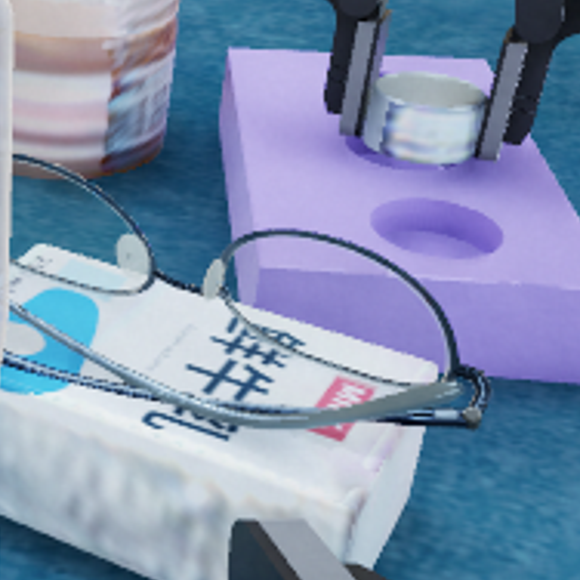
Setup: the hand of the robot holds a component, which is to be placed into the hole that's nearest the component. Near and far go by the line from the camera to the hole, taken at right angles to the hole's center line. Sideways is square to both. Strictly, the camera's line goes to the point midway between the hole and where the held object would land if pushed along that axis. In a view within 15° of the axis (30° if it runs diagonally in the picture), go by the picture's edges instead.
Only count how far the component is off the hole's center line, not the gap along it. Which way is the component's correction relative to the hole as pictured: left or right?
Left

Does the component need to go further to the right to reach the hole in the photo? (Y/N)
N
